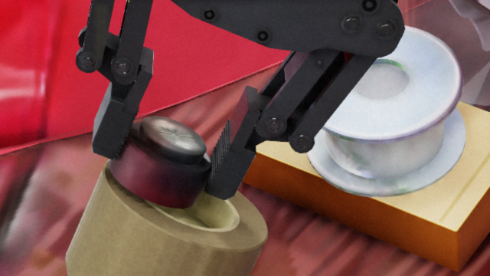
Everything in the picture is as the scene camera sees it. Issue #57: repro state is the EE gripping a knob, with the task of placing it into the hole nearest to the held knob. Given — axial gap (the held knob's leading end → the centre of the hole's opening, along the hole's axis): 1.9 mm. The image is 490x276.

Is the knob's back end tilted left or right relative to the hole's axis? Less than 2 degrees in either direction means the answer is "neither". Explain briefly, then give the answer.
Leading end at (152, 181)
10 mm back along its center line: (165, 153)
If it were straight, that would be at (165, 153)
The difference has a component of 0.6 px right
At about 3.35 px/mm, that's 0.6 / 3.35 = 0.2 mm
Its back end leans asin(0.2 / 10) = 1° that way, so its leading end points left
=> neither
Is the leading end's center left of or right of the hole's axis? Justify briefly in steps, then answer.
Leading end at (152, 181), hole at (186, 199)
Gap along the axis ≈ 1.9 mm
Pushed straight in, it lands at (150, 187)
Its miss has a component of 38.4 px left
Scale that way ≈ 3.32 px/mm
Offset = 38.4 / 3.32 = 11.6 mm
=> left
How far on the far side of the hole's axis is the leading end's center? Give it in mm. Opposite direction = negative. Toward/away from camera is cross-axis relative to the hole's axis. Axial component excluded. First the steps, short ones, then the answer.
Leading end at (152, 181), hole at (186, 199)
Gap along the axis ≈ 1.9 mm
Pushed straight in, it lands at (150, 187)
Its miss has a component of 3.5 px closer to the camera
Scale that way ≈ 1.33 px/mm
Offset = 3.5 / 1.33 = 2.6 mm
=> -2.6
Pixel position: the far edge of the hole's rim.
(194, 181)
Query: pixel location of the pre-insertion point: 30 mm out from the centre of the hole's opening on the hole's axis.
(224, 115)
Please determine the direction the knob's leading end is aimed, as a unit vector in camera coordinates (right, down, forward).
[-0.41, 0.84, 0.36]
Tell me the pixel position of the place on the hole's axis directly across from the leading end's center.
(189, 194)
